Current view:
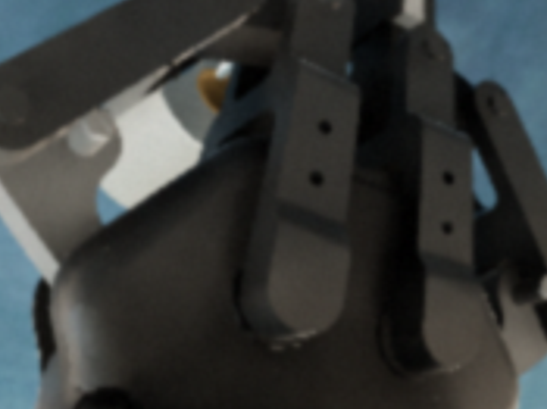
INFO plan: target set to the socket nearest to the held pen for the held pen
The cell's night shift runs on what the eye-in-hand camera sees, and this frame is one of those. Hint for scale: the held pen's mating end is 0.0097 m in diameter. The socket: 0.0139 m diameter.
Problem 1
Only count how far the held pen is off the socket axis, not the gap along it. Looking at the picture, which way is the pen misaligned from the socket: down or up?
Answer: Up

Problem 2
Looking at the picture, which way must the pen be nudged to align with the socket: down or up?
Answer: Down

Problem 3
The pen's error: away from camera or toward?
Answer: Toward the camera.
